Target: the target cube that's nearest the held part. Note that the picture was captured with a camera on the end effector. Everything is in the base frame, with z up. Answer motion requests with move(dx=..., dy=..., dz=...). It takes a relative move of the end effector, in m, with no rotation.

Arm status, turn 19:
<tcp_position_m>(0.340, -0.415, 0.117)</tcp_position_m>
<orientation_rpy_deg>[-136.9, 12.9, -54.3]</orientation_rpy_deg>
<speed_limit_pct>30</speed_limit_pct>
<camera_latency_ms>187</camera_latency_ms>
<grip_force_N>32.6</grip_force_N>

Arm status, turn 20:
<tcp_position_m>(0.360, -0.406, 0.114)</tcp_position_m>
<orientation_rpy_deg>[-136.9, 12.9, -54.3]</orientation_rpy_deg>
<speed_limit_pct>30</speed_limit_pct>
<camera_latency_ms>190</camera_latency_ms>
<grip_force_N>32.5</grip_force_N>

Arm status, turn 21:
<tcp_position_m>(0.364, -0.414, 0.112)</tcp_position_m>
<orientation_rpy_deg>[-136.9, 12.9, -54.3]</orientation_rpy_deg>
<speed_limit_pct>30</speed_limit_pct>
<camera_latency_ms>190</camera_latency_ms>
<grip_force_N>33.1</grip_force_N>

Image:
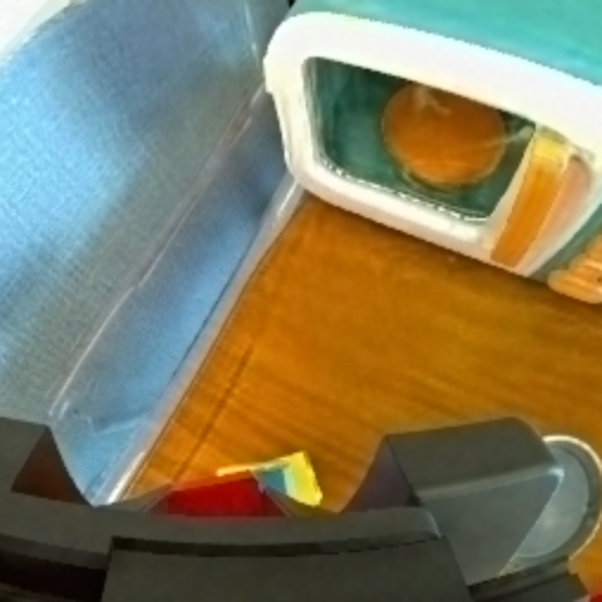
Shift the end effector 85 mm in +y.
move(dx=0.000, dy=0.085, dz=0.000)
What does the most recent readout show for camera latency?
190 ms
